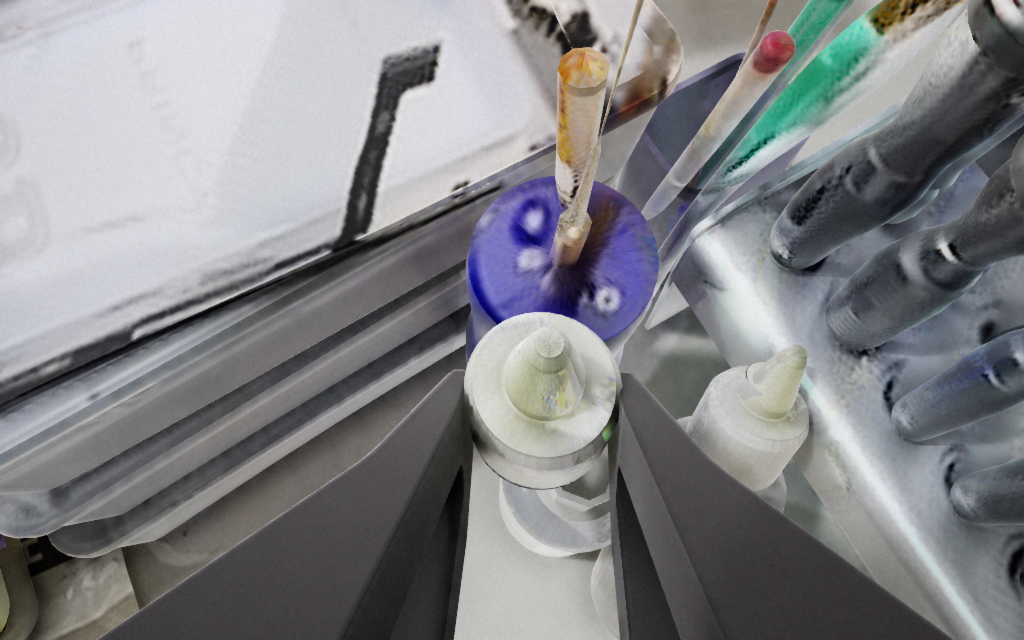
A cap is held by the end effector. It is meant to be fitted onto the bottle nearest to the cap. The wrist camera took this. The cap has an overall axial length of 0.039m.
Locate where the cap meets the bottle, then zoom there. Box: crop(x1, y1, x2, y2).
crop(380, 260, 670, 550)
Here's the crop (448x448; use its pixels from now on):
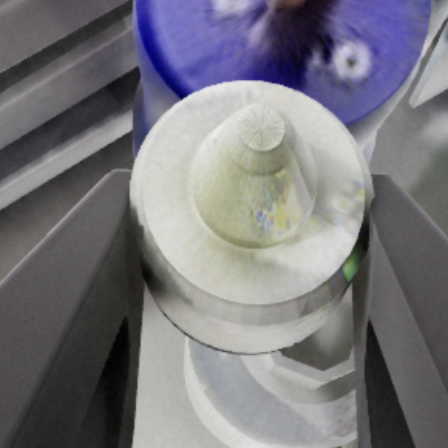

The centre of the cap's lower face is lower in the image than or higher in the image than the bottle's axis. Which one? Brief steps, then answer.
Lower end at [243, 248], bottle at [319, 313]
Gap along the axis ≈ 37.3 mm
Pushed straight on, it lands at [236, 293]
Its miss has a component of 20.5 px up in the image
Scale that way ≈ 7.41 px/mm
Offset = 20.5 / 7.41 = 2.8 mm
So: Higher

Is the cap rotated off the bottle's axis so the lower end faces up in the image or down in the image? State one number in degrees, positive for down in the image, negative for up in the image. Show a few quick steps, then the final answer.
Lower end at [243, 248]
30 mm back along its center line: [249, 159]
If it were straight, that would be at [254, 187]
The difference has a component of 28.3 px up in the image
At about 11.98 px/mm, that's 28.3 / 11.98 = 2.4 mm
Its rear end leans asin(2.4 / 30) = 5° that way, so its lower end points down in the image
So: 5

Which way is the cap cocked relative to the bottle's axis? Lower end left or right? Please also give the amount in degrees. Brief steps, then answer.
Lower end at [243, 248]
30 mm back along its center line: [249, 159]
If it were straight, that would be at [254, 187]
The difference has a component of 4.1 px left
At about 12.27 px/mm, that's 4.1 / 12.27 = 0.3 mm
Its rear end leans asin(0.3 / 30) = 1° that way, so its lower end points right
So: 1° right

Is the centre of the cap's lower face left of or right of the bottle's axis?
Left
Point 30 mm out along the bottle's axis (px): [343, 284]
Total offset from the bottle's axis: 11.6 mm
